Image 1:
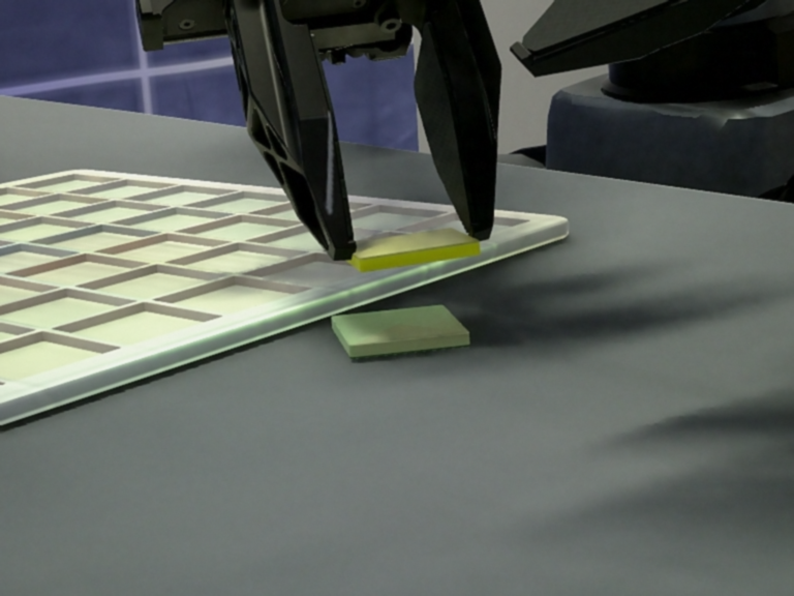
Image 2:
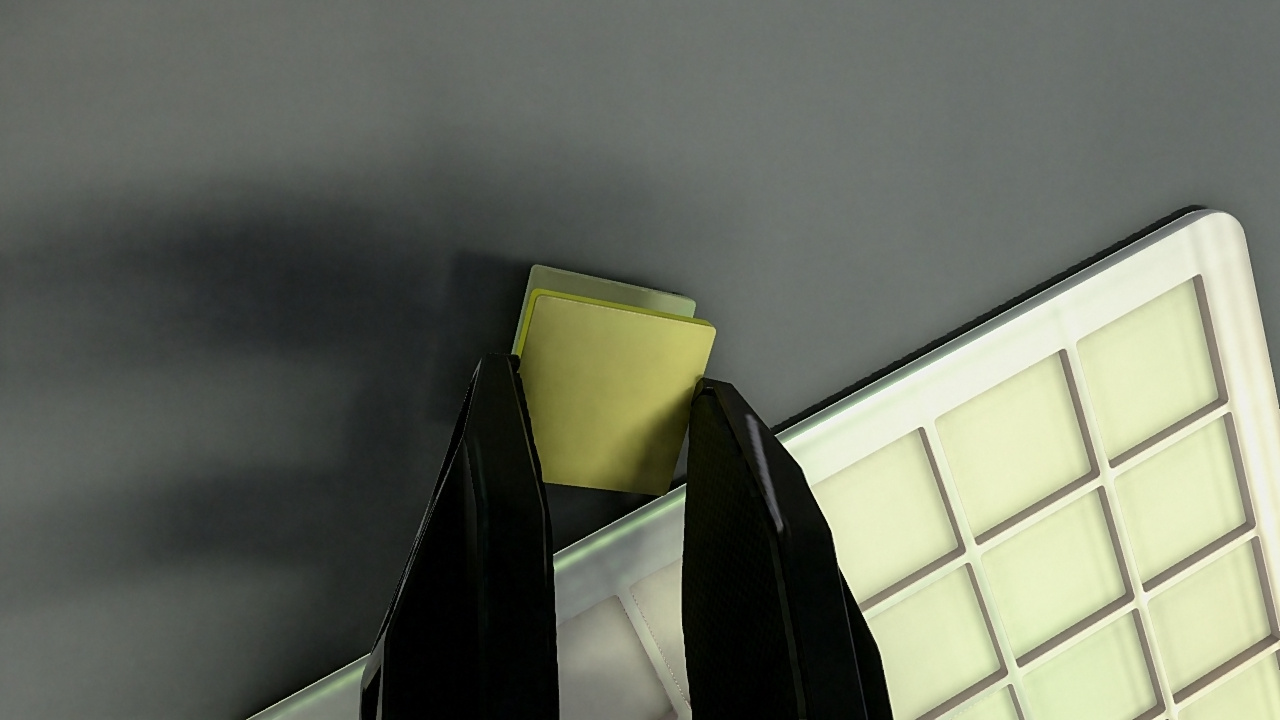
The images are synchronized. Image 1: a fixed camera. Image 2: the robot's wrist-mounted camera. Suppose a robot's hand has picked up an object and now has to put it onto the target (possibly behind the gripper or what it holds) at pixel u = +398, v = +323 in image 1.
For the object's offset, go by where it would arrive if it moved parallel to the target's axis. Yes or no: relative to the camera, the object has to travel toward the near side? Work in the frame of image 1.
Yes

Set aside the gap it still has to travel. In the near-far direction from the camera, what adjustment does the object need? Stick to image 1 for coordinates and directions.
Move it nearer the camera.

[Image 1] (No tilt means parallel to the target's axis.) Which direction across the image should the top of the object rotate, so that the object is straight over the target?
Right

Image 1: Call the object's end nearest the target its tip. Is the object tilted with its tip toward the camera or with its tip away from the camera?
It's tilted 4° with its tip toward the camera.

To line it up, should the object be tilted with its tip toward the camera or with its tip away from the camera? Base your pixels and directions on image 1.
Tilt it 4° with its tip away from the camera.

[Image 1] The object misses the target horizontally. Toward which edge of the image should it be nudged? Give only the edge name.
left

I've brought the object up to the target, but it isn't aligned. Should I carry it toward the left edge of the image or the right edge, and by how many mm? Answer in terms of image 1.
The left edge, 3 mm

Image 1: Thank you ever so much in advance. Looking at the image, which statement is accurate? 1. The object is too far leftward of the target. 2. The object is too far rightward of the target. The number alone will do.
2
